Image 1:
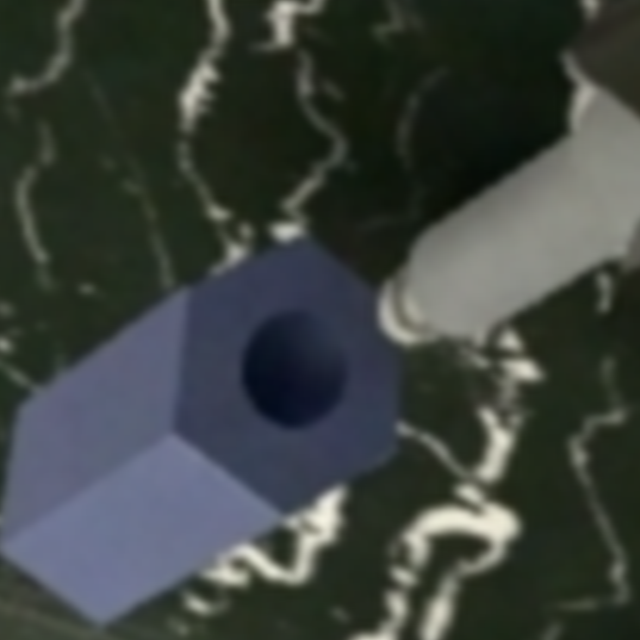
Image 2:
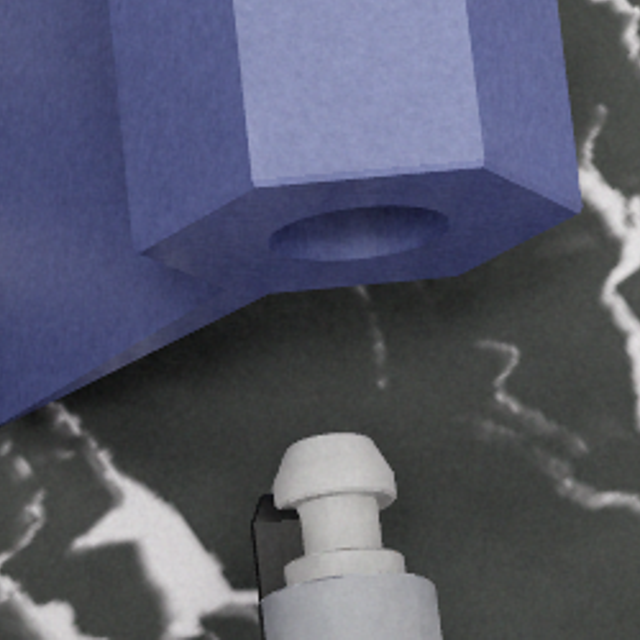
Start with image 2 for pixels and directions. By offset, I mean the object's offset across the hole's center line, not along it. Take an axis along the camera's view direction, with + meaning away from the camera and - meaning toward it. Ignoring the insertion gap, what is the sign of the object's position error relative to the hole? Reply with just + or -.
+
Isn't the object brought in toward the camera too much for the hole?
No
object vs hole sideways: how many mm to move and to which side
4.8 mm, right
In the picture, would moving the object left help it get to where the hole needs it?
No
